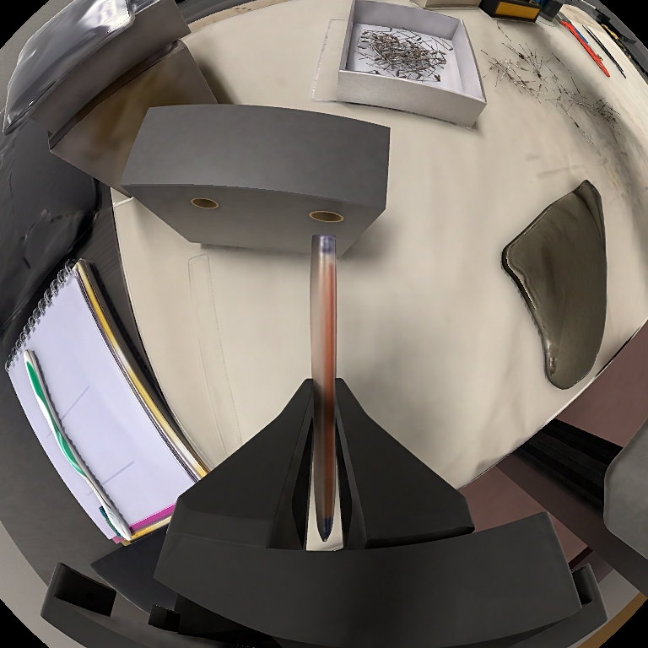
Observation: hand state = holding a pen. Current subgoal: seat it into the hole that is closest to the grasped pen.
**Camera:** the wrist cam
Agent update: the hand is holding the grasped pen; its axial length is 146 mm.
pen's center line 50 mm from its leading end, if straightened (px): [307, 366]
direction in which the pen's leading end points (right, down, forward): [0.00, -1.00, -0.09]
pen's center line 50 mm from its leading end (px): [324, 365]

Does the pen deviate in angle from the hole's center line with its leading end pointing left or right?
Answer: left

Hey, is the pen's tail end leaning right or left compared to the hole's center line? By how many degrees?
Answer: right, 7°
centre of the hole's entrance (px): [326, 216]

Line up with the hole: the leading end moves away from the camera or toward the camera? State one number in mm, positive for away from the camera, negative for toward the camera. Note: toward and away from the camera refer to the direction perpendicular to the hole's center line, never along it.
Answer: -1.5
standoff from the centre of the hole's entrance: 7.5 mm

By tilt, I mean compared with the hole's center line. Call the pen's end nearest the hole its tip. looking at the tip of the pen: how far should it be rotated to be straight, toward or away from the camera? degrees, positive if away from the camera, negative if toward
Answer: +5°

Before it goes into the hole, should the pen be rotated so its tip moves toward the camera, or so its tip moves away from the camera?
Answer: It should be rotated so its tip moves away from the camera.
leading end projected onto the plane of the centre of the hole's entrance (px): [326, 218]
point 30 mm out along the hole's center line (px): [316, 293]
